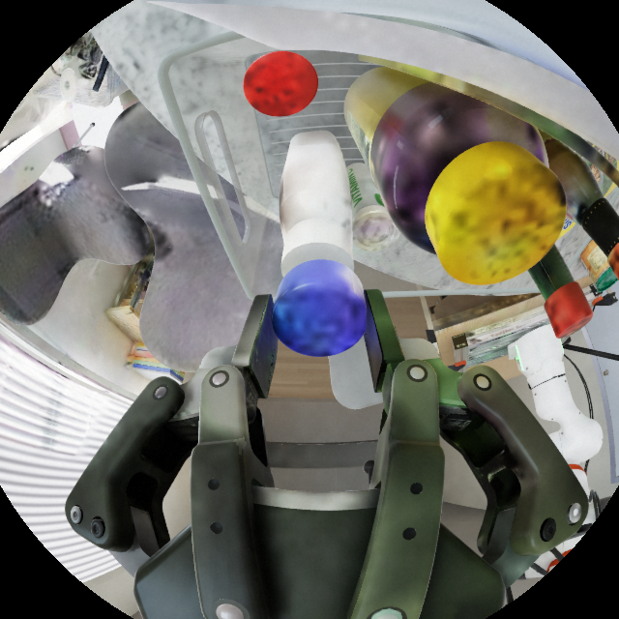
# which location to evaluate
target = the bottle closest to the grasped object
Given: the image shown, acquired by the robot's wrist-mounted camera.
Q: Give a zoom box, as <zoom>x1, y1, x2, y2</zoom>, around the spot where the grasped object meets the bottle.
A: <zoom>240, 200, 390, 350</zoom>
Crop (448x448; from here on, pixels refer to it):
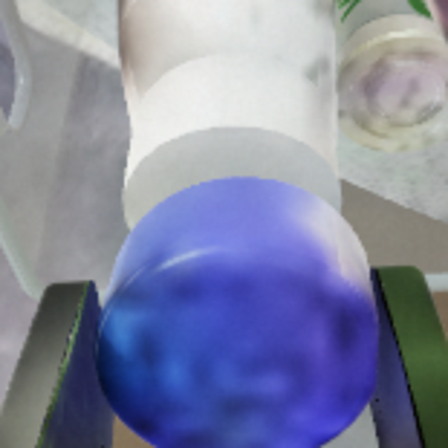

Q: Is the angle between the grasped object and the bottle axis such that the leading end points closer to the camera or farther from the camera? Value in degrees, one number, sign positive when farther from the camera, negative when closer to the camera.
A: 18

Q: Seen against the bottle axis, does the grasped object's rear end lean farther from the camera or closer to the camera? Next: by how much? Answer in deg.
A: 18 degrees closer

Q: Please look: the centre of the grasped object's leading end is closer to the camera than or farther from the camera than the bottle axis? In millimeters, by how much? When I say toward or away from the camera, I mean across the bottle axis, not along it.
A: 0 mm

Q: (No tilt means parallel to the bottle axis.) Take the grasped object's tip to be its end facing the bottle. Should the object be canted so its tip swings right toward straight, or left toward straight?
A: Left

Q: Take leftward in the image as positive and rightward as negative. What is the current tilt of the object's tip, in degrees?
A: -2°
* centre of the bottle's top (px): [233, 210]
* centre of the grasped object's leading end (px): [240, 295]
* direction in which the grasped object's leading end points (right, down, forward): [0.05, -0.64, 0.77]
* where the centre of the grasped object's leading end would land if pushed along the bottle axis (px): [238, 212]
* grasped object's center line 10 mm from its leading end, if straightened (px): [242, 354]
